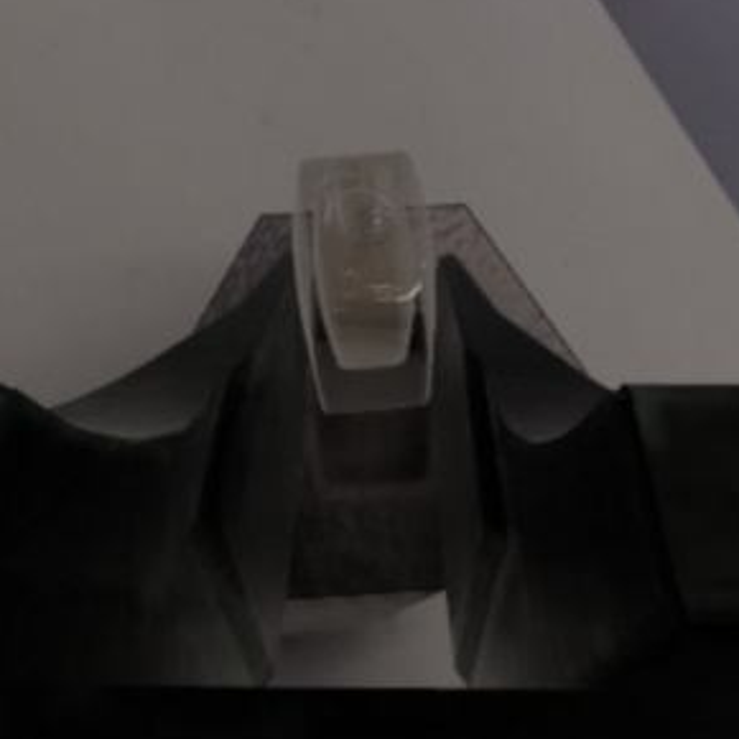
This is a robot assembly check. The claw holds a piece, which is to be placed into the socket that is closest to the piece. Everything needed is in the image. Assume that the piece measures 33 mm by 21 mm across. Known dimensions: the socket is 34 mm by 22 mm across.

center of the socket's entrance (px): [372, 387]
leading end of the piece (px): [368, 327]
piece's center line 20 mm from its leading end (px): [364, 274]
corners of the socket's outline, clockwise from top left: [311, 302], [424, 295], [438, 478], [317, 486]
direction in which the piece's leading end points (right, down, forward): [0.02, 0.54, 0.84]
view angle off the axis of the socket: 6.5°
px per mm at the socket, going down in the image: 5.4
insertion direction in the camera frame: [-0.01, 0.30, 0.95]
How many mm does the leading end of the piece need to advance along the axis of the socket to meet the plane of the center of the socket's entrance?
Unclear from nearly end-on: probably 0 to 16 mm. A look from the side would settle it.
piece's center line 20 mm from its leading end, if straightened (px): [367, 304]
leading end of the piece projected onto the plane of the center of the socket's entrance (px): [368, 332]
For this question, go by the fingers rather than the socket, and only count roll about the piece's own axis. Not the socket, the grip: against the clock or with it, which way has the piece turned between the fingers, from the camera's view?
against
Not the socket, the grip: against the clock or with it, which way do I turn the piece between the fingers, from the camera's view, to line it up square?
with
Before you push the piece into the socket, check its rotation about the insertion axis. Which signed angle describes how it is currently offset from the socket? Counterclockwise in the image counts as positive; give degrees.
+2.0°
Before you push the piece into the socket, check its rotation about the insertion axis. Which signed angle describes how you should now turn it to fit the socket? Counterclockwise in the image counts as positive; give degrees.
-2.0°
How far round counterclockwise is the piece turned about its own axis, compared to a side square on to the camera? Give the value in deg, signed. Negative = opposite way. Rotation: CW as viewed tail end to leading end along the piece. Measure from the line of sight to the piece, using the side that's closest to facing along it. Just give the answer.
+0.9
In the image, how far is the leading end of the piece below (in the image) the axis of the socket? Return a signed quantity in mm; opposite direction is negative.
-11
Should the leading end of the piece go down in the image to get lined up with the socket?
yes
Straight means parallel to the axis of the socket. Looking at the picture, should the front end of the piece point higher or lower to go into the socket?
higher
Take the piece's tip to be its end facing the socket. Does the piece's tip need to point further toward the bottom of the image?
No
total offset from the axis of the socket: 11 mm
